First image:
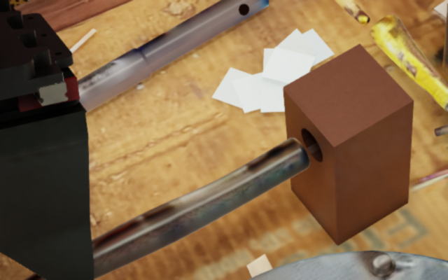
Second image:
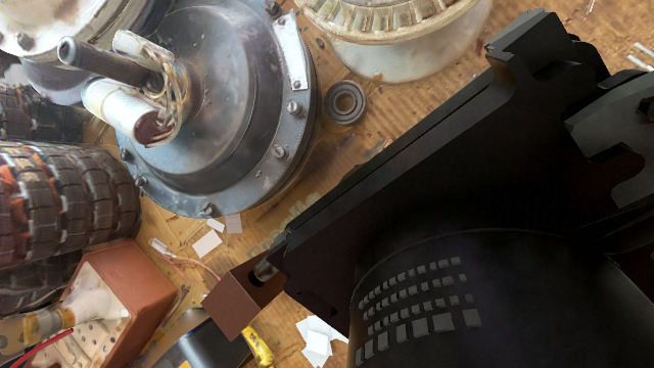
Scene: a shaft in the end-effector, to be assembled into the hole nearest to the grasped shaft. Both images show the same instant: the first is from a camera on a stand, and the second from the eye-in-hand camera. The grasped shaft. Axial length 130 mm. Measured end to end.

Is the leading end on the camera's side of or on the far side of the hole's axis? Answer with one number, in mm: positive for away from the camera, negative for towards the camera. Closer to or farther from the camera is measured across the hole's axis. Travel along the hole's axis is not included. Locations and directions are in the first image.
0
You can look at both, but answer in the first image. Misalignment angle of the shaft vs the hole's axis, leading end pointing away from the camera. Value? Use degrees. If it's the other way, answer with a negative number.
-3
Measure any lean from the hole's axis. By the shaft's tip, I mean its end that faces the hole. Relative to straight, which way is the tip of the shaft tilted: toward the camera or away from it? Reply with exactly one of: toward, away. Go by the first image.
toward
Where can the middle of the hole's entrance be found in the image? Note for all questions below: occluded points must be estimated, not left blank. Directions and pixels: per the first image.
(312, 145)
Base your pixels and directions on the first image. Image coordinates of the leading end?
(304, 150)
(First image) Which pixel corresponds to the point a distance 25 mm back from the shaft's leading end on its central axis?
(249, 179)
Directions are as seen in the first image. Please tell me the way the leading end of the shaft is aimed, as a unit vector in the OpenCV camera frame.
[0.87, -0.44, 0.20]
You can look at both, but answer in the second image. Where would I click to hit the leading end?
(259, 275)
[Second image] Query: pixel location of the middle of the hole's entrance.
(256, 278)
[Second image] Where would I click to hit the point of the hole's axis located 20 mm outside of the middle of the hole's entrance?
(272, 261)
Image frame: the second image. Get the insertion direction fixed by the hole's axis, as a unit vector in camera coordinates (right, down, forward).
[-0.64, 0.72, 0.26]
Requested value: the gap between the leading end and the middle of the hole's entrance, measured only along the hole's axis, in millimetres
4
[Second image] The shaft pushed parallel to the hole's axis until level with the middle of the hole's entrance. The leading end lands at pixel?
(257, 278)
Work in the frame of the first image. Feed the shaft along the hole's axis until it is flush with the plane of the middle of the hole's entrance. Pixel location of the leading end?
(312, 146)
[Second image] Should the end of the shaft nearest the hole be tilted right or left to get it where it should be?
right
